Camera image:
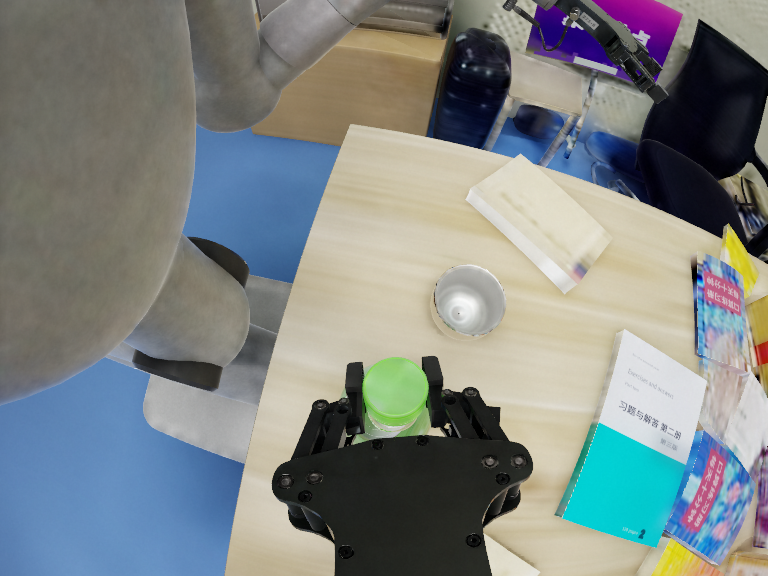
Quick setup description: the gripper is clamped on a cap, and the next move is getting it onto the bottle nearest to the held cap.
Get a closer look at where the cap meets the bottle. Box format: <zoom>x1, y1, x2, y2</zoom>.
<zoom>290, 330, 430, 470</zoom>
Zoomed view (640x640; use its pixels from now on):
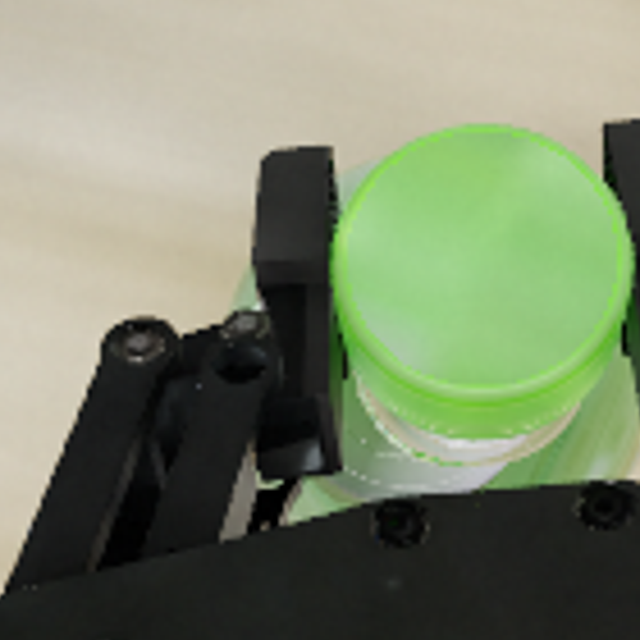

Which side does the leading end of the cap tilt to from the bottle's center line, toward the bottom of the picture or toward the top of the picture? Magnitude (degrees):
13° down

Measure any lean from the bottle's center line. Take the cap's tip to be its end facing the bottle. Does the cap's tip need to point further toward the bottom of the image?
No

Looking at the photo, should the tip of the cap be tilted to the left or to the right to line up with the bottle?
To the left.

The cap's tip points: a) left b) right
b

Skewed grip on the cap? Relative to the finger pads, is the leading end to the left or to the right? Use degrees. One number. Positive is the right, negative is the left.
0

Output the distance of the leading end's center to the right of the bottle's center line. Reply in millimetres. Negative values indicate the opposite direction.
-0.6

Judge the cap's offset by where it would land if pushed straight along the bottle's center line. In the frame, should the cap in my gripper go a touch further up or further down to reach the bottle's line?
down

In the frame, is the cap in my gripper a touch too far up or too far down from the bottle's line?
up

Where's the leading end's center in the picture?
(480, 305)

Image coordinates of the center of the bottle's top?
(481, 354)

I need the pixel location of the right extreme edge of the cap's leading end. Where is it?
(622, 300)

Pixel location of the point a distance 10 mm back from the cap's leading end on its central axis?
(479, 278)

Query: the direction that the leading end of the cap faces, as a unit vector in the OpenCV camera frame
[0.05, 0.56, 0.83]

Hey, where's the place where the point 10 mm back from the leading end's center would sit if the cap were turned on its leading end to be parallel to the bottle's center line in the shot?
(488, 299)

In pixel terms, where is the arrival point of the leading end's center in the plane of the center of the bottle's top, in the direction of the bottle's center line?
(475, 310)

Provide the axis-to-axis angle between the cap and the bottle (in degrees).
14
